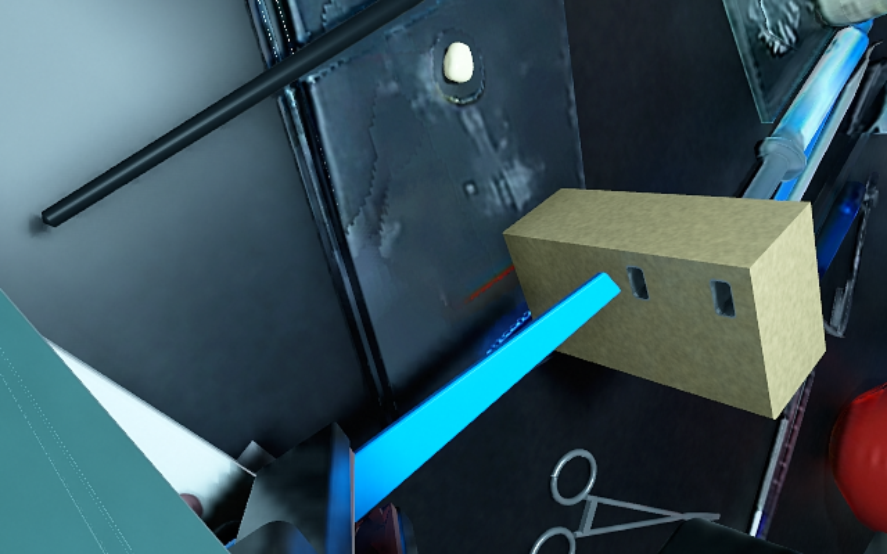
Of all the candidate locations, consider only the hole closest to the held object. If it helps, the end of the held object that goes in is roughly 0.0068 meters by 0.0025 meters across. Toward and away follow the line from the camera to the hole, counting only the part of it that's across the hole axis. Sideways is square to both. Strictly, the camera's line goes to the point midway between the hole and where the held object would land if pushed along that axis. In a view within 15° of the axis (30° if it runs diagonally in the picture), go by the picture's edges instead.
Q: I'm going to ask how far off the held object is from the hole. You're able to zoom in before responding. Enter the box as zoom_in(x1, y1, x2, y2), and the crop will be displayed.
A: zoom_in(490, 180, 700, 390)
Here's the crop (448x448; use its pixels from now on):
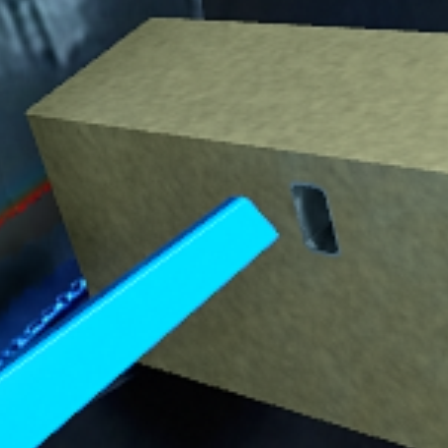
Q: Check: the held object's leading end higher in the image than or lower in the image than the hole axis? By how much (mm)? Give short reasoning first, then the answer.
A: Leading end at (260, 212), hole at (315, 219)
Gap along the axis ≈ 6.4 mm
Pushed straight in, it lands at (296, 179)
Its miss has a component of 41.9 px up in the image
Scale that way ≈ 9.73 px/mm
Offset = 41.9 / 9.73 = 4.3 mm
Final answer: 4.3 mm higher
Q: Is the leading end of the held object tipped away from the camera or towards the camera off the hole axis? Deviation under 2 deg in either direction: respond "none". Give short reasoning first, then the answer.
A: If it were straight, the held object would be seen about 51° from end-on
It's seen about 66° from end-on
Its back end leans 66 - 51 = 15° away from the camera, so its leading end points towards the camera
Final answer: Towards
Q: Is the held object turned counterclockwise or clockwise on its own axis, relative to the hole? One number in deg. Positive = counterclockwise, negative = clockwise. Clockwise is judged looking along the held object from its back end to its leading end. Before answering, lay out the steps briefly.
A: Across its leading end, its midline runs from (245, 188) to (274, 236)
Matched to the hole, that would run from (250, 189) to (269, 235)
So it's rolled about 16° counterclockwise
Final answer: +16
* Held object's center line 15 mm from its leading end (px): (150, 299)
